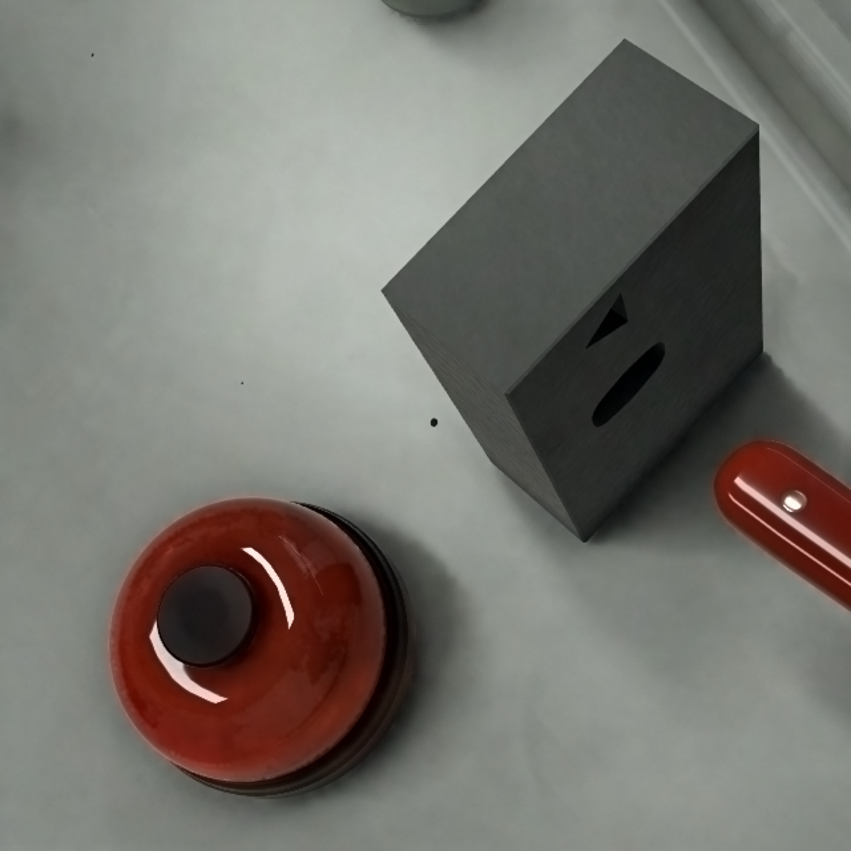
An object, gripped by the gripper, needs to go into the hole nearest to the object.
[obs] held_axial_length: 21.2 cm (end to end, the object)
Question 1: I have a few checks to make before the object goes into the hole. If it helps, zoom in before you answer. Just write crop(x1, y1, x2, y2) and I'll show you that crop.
crop(451, 250, 851, 650)
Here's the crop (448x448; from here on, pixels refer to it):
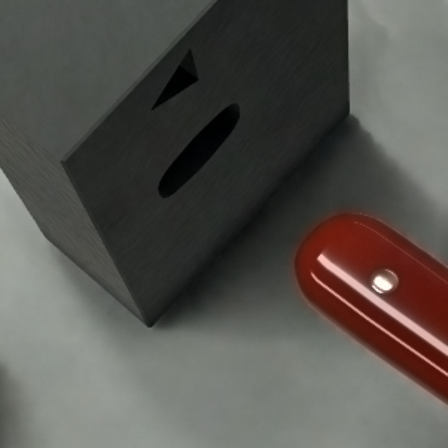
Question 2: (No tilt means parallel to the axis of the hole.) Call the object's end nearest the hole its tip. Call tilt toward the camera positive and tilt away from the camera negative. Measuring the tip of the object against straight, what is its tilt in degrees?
-9°
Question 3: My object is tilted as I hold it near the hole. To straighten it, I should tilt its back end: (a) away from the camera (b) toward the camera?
a
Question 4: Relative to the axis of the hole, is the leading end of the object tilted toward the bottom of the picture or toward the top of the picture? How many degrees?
Down, 2 degrees
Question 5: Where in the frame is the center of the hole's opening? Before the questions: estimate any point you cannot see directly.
(199, 151)
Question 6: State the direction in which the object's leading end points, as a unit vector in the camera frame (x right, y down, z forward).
[-0.63, -0.54, 0.56]
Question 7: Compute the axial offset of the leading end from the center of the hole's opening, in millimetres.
25 mm
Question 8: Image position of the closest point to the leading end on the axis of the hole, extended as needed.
(308, 237)
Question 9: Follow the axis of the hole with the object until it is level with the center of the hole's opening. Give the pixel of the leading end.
(199, 151)
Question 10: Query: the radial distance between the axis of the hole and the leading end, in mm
0 mm
